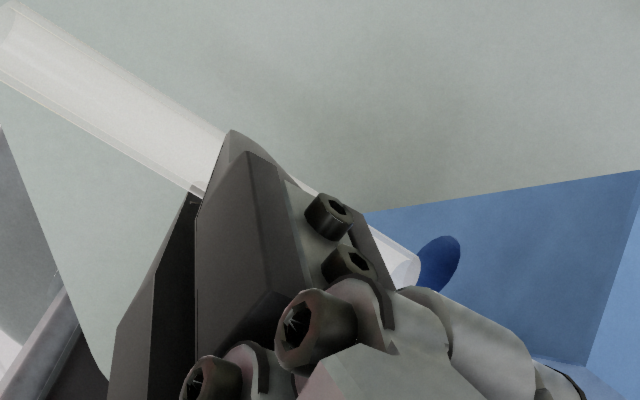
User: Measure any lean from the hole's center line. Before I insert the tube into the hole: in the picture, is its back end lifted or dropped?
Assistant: Dropped
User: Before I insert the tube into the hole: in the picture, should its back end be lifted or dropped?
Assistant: Lifted
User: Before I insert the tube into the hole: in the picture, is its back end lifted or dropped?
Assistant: Dropped
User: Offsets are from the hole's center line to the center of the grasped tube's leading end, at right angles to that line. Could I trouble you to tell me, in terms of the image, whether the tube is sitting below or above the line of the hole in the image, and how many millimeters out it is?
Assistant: Below, 6.1 mm
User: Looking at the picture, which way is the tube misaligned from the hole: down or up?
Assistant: Down
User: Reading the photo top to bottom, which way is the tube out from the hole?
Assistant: Toward the bottom
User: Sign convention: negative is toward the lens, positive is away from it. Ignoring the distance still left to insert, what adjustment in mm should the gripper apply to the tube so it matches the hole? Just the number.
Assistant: 4.4
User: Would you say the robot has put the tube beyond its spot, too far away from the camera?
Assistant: No
